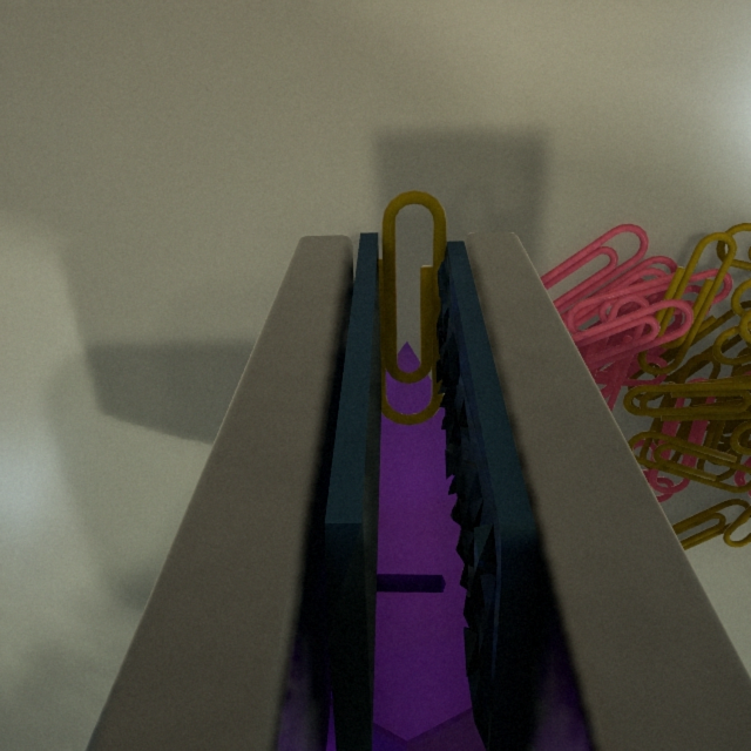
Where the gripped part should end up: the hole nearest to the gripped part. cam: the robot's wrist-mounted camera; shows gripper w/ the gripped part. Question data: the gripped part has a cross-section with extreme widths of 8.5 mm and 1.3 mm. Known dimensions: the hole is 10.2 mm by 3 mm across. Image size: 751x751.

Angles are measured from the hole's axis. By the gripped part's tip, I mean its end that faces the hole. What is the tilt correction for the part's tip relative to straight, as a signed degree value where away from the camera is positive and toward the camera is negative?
+6°
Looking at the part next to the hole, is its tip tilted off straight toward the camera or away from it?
Its tip is tilted off toward the camera.
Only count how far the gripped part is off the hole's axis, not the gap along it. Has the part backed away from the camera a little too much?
Yes
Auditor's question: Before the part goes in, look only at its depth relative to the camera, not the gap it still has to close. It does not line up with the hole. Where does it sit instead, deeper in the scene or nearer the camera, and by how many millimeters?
Deeper in the scene, 6.9 mm
